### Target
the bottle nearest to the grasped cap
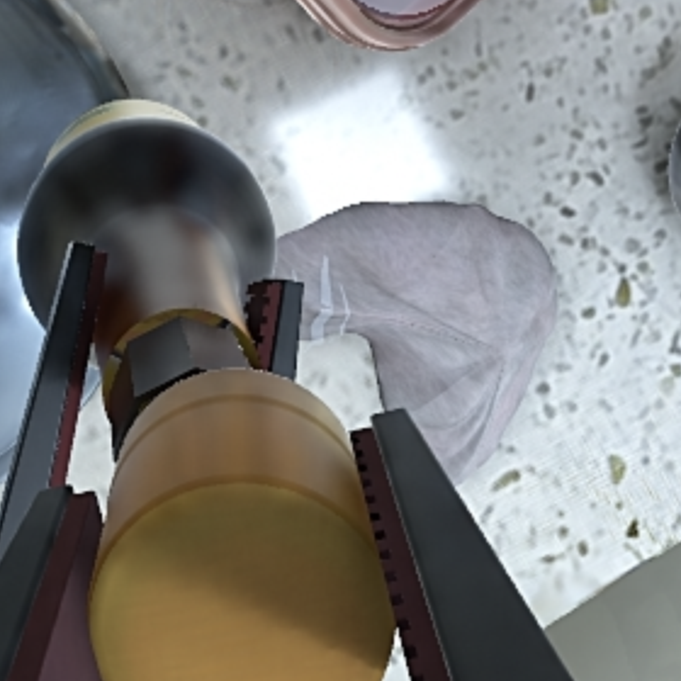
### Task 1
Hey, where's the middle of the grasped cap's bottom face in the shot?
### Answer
[237, 483]
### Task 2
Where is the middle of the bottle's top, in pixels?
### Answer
[200, 450]
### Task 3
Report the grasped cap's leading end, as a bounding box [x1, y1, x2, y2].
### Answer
[116, 367, 359, 595]
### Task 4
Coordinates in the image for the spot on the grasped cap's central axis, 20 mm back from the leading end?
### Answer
[239, 565]
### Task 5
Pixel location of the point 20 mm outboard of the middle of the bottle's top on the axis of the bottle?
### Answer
[214, 505]
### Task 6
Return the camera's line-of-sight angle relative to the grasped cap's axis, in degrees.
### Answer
27
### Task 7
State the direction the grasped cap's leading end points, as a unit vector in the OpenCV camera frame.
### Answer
[0.02, -0.14, 0.99]
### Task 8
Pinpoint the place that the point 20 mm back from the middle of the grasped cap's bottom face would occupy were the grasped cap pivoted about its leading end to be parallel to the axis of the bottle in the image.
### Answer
[261, 556]
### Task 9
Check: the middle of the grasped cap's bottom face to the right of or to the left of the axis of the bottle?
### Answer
right
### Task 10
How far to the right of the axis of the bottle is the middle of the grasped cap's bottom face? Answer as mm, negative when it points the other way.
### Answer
+4
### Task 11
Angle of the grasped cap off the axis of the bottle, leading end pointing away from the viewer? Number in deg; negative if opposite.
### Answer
-1
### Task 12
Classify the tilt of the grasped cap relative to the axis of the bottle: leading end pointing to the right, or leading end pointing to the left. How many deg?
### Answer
8° right
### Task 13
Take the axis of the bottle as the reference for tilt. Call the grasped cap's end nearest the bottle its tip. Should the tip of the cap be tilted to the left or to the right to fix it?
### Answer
The tip should be tilted to the left.
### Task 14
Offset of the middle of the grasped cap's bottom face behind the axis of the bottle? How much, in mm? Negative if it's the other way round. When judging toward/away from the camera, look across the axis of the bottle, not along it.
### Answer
-8
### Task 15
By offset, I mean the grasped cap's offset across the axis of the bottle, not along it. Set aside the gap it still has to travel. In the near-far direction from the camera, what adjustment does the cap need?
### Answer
Move it farther from the camera.
